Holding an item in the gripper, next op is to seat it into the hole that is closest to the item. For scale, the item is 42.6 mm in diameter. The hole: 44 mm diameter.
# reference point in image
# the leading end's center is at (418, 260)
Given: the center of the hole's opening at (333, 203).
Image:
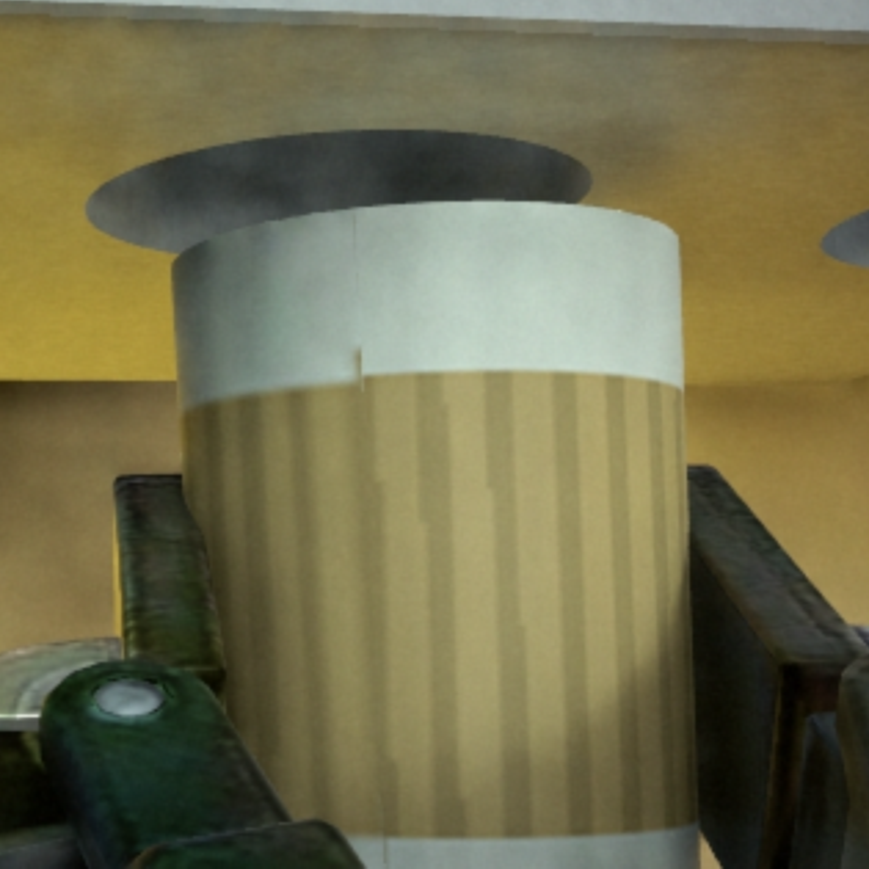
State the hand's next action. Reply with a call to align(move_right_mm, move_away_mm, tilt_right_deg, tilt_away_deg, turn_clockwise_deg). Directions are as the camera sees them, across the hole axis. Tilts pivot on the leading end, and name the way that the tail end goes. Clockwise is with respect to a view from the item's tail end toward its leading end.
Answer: align(-7.1, 1.9, 0, -1, 0)

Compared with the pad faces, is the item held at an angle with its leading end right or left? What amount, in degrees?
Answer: 0°
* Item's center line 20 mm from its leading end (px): (428, 491)
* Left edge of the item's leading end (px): (172, 272)
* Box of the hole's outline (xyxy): [84, 130, 592, 260]
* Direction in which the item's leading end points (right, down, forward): [-0.01, -0.99, 0.15]
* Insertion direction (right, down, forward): [-0.02, -0.98, 0.17]
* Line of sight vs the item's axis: 78°
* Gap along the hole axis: 6.0 mm
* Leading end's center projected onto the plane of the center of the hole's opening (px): (414, 193)
